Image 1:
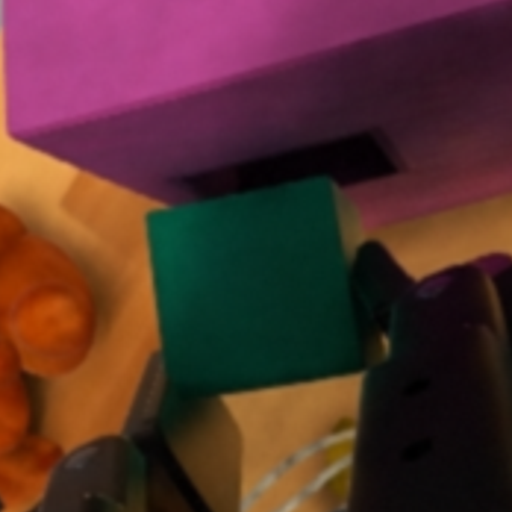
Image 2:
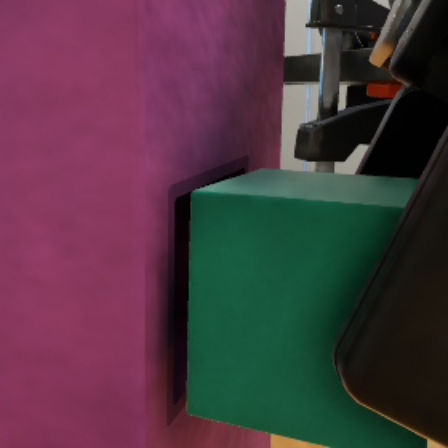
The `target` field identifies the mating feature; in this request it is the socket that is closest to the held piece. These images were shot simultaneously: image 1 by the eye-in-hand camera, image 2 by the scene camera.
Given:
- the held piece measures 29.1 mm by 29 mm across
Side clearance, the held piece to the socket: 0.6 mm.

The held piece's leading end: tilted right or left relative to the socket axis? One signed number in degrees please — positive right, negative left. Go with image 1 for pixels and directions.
+1
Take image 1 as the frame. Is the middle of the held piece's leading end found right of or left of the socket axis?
left
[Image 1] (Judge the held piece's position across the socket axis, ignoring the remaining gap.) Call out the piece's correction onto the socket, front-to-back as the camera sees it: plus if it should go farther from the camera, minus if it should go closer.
+1 mm
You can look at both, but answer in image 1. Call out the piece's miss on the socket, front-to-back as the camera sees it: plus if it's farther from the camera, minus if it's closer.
-1 mm
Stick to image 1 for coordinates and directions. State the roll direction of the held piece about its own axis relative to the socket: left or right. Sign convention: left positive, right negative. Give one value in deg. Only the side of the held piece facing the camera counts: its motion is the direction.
-3
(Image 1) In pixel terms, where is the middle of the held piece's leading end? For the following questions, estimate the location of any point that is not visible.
[259, 210]
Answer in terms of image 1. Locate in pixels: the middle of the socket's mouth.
[297, 176]
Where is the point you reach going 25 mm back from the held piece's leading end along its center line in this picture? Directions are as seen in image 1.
[283, 360]
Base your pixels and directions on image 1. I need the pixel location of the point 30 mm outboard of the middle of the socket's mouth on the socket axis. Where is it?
[331, 353]
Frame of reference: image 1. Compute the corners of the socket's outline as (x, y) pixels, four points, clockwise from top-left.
[178, 179], [368, 132], [399, 172], [242, 209]
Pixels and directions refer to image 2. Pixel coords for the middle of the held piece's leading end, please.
[227, 274]
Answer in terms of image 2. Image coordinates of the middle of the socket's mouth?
[213, 272]
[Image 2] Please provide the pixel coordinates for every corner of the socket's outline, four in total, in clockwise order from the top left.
[174, 198], [245, 167], [241, 324], [173, 407]
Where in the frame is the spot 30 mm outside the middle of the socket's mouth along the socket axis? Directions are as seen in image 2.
[406, 299]
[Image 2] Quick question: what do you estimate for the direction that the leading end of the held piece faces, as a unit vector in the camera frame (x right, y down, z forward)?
[-0.93, -0.06, 0.35]
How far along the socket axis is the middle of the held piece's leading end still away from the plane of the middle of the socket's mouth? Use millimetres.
5 mm
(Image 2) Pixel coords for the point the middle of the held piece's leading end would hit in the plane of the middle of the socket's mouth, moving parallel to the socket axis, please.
[197, 270]
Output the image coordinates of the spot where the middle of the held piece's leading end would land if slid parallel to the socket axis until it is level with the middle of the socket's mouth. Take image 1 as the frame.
[254, 182]
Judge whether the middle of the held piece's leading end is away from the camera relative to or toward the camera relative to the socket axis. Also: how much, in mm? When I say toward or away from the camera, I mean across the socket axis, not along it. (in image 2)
toward, 7 mm
